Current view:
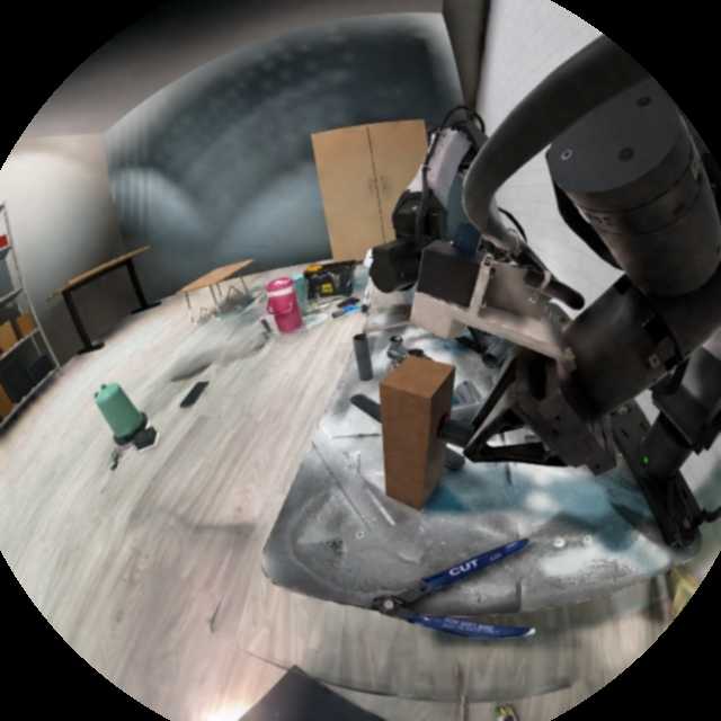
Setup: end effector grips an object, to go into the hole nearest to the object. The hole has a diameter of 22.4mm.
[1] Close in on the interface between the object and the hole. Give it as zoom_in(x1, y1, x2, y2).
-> zoom_in(410, 360, 530, 480)
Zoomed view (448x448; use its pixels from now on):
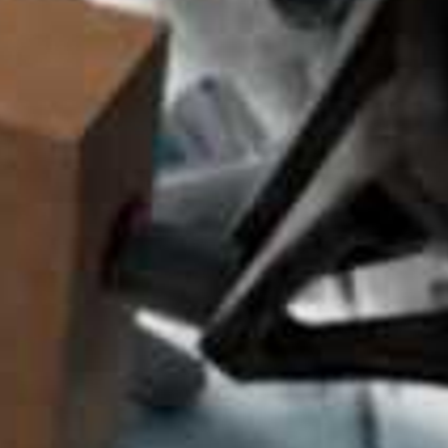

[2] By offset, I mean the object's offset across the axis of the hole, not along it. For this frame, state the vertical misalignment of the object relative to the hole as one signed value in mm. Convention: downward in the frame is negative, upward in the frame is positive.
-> -3.3 mm

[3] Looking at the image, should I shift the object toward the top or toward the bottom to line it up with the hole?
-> Shift it toward the top of the image.

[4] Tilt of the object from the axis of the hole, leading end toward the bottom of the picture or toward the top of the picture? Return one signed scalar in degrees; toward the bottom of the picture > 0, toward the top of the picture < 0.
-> +1

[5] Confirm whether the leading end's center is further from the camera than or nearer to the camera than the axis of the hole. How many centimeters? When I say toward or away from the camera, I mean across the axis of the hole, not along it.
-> Unclear from this view: probably between 0.00 cm and 1.50 cm further. A closer look or another angle would help.
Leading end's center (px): (122, 257)
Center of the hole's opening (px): (121, 239)
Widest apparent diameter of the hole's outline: 110 px
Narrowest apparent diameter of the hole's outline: 27 px
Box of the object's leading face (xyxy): [105, 212, 137, 301]
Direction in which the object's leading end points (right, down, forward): [-0.84, -0.22, 0.50]
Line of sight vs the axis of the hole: 76 deg

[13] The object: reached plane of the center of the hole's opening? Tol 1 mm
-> Yes
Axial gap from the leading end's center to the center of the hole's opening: 0.07 cm
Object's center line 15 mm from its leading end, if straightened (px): (189, 279)
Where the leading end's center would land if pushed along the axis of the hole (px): (118, 256)
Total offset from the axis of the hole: 0.40 cm
